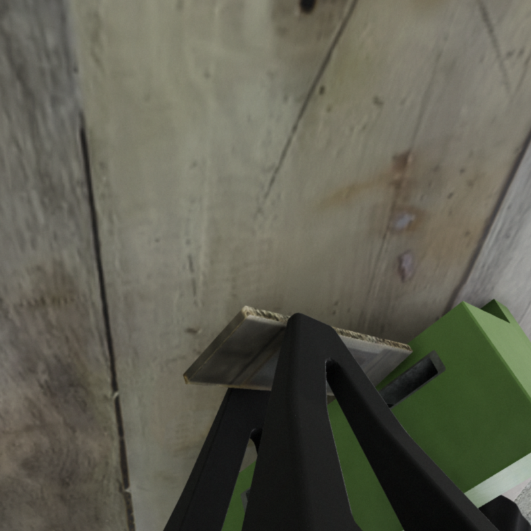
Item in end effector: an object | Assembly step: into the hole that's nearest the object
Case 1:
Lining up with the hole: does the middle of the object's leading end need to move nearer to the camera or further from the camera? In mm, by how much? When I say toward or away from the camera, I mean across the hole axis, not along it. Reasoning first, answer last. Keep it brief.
Leading end at (385,371), hole at (401,387)
Gap along the axis ≈ 4.3 mm
Pushed straight in, it lands at (391,372)
Its miss has a component of 11.3 px further from the camera
Scale that way ≈ 2.38 px/mm
Offset = 11.3 / 2.38 = 4.7 mm
Final answer: 4.7 mm nearer

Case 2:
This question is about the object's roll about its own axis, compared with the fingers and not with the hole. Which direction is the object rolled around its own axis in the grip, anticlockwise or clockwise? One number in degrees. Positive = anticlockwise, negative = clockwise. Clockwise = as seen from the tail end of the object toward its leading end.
9

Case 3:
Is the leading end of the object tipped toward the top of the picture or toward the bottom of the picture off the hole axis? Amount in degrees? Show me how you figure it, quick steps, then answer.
Leading end at (385,371)
50 mm back along its center line: (297,358)
If it were straight, that would be at (296,354)
The difference has a component of 3.7 px toward the bottom of the picture
At about 3.51 px/mm, that's 3.7 / 3.51 = 1.1 mm
Its tail end leans asin(1.1 / 50) = 1° that way, so its leading end points toward the top of the picture
Final answer: 1 degree up

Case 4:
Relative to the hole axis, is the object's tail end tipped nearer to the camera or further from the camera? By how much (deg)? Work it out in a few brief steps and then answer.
If it were straight, the object would be seen about 32° from end-on
It's seen about 31° from end-on
Its tail end leans 32 - 31 = 1° nearer to the camera, so its leading end points further from the camera
Final answer: 1 degree nearer

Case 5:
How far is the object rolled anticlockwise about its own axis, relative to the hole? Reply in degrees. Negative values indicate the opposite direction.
5

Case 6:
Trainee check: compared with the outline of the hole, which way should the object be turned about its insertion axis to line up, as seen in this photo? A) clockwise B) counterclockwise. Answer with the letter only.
A
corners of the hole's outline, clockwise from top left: (367,401), (428,355), (438,372), (375,418)
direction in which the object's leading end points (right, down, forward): [0.64, 0.32, 0.70]
